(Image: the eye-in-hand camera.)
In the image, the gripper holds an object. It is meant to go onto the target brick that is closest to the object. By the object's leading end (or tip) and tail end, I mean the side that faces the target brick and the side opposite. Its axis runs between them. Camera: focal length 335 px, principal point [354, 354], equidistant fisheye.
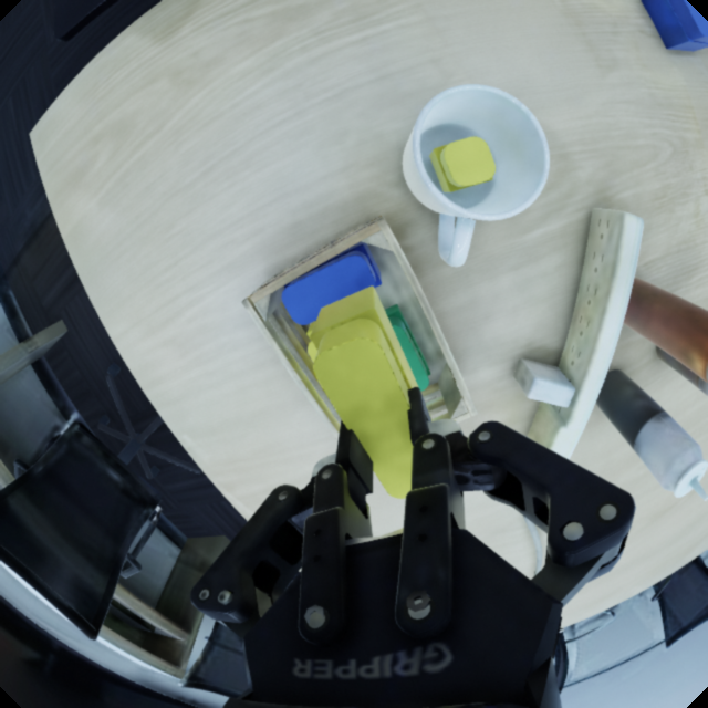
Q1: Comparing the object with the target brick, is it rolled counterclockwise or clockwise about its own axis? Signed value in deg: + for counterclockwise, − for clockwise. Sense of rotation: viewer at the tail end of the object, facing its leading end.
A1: -4
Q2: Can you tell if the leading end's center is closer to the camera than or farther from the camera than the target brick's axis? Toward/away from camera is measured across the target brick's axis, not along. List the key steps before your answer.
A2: Leading end at [381, 368], target brick at [400, 363]
Gap along the axis ≈ 51.6 mm
Pushed straight on, it lands at [380, 335]
Its miss has a component of 30.1 px closer to the camera
Scale that way ≈ 1.24 px/mm
Offset = 30.1 / 1.24 = 24.3 mm
Answer: Closer
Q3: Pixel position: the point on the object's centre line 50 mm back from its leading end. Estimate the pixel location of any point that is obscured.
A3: [385, 422]
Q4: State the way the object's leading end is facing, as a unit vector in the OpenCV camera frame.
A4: [0.04, -0.44, 0.90]
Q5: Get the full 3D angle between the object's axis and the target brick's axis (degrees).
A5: 2°
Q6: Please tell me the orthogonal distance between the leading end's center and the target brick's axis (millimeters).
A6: 27.2 mm
